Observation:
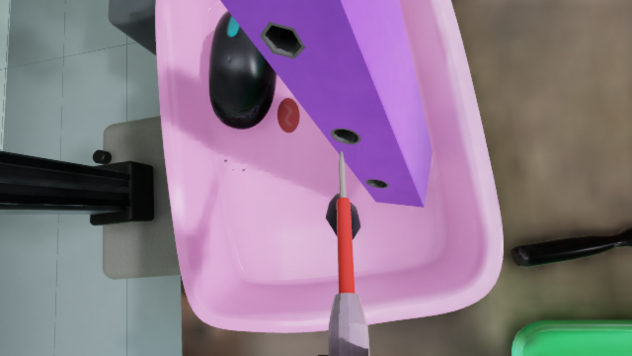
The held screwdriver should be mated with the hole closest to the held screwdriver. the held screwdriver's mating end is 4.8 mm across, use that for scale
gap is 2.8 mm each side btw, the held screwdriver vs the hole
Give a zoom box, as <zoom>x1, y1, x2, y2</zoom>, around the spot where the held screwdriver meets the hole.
<zoom>290, 90, 400, 200</zoom>
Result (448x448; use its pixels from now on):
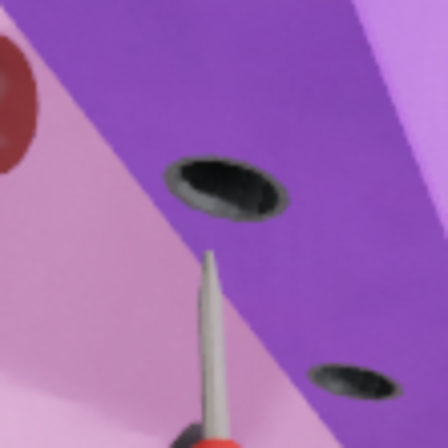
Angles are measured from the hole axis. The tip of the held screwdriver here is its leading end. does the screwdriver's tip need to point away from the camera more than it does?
no
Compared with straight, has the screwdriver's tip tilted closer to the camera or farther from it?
Farther from the camera.
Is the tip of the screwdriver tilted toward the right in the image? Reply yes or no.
no
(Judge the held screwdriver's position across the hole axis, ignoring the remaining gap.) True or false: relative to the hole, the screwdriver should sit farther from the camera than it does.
False
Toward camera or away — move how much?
3.2 mm toward the camera.
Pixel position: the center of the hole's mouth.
[226, 189]
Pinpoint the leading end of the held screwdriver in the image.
[208, 253]
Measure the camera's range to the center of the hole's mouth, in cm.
11.7 cm
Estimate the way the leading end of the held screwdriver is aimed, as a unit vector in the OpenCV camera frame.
[0.02, -0.82, 0.57]
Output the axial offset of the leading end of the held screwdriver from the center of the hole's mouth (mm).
5.5 mm
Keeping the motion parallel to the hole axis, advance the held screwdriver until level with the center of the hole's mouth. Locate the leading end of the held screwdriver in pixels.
[221, 204]
